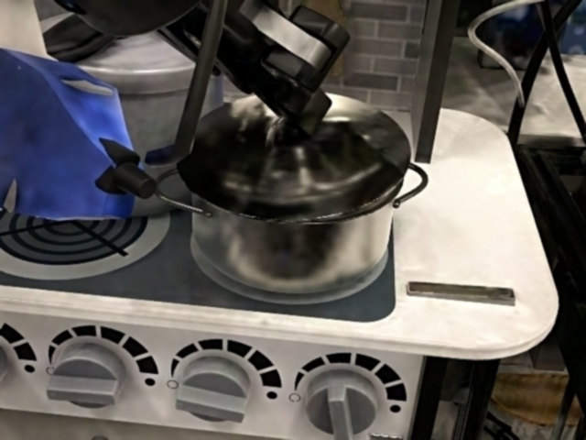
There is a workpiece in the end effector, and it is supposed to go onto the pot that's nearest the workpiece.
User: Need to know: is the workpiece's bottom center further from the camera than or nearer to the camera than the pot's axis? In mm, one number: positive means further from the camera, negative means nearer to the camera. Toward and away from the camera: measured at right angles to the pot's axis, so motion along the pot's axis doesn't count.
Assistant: -26.1

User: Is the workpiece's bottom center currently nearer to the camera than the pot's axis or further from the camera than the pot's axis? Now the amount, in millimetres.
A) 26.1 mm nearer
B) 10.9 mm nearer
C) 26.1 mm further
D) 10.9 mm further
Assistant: A

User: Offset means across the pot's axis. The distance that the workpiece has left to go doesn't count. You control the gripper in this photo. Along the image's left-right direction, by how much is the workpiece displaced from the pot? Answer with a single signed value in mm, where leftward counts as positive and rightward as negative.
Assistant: +1.6 mm

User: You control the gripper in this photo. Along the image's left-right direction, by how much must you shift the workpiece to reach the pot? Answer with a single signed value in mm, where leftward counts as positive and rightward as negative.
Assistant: -1.6 mm

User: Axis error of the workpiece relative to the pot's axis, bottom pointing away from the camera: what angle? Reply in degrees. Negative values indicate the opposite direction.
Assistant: +5

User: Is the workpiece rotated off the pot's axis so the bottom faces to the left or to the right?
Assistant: right

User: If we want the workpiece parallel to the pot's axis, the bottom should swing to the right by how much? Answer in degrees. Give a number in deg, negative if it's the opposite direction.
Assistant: -4

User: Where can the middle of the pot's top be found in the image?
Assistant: (295, 163)

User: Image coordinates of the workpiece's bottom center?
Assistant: (293, 150)

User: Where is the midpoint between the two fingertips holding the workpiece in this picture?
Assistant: (309, 114)

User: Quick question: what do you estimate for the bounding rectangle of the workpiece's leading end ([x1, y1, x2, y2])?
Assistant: [175, 93, 410, 222]

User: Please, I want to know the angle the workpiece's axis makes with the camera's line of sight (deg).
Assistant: 57°

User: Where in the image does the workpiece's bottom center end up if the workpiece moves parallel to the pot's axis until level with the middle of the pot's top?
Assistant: (290, 187)

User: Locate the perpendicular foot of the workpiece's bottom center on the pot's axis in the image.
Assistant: (297, 128)

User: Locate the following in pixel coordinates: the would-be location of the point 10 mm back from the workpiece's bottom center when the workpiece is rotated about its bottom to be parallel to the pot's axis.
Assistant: (294, 132)
